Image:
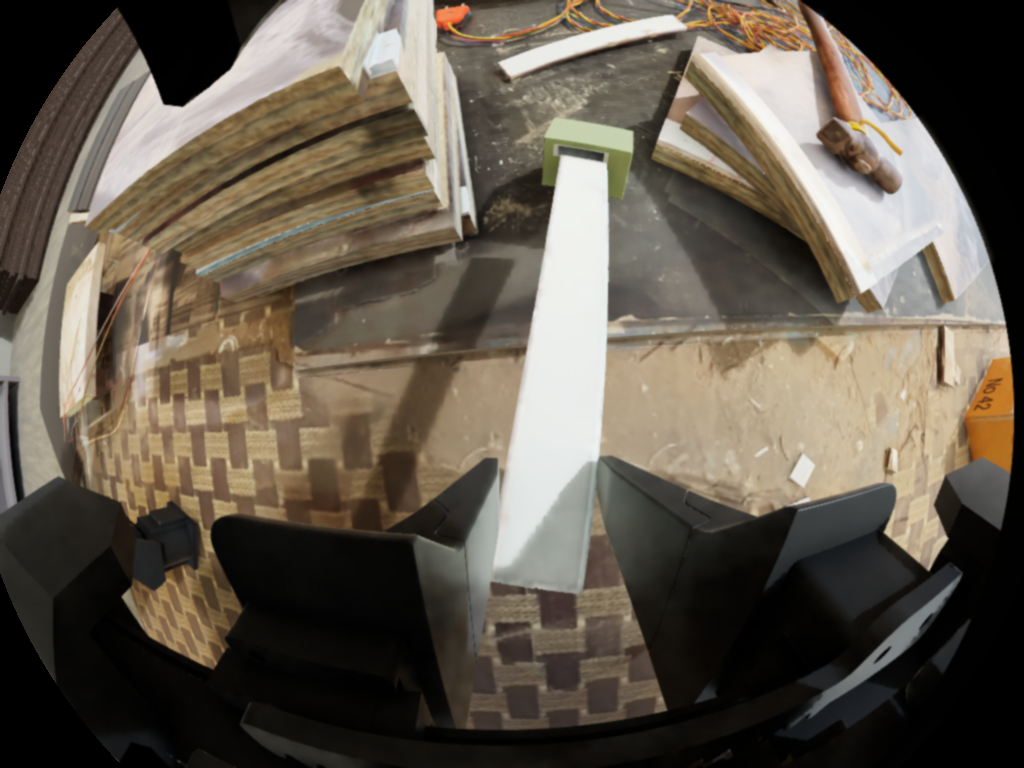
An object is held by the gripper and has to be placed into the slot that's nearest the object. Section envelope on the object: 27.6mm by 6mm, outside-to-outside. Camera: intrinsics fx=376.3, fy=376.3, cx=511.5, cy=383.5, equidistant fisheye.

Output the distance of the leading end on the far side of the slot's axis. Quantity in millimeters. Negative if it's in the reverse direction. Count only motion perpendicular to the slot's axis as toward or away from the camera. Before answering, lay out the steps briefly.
Leading end at (583, 162), slot at (580, 153)
Gap along the axis ≈ 11.7 mm
Pushed straight in, it lands at (585, 154)
Its miss has a component of 0.6 px toward the camera
Scale that way ≈ 1.36 px/mm
Offset = 0.6 / 1.36 = 0.4 mm
Answer: -0.4
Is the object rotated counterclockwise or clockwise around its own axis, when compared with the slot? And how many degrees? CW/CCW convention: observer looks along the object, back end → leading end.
Clockwise, 3 degrees
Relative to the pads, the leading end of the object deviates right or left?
Right
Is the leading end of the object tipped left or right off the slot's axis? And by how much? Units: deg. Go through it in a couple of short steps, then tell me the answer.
Leading end at (583, 162)
50 mm back along its center line: (579, 208)
If it were straight, that would be at (571, 205)
The difference has a component of 8.5 px right
At about 2.01 px/mm, that's 8.5 / 2.01 = 4.2 mm
Its back end leans asin(4.2 / 50) = 5° that way, so its leading end points left
Answer: Left, 5 degrees
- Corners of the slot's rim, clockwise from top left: (558, 145), (604, 153), (602, 163), (557, 155)
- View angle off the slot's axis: 26 degrees
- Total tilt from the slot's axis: 5 degrees
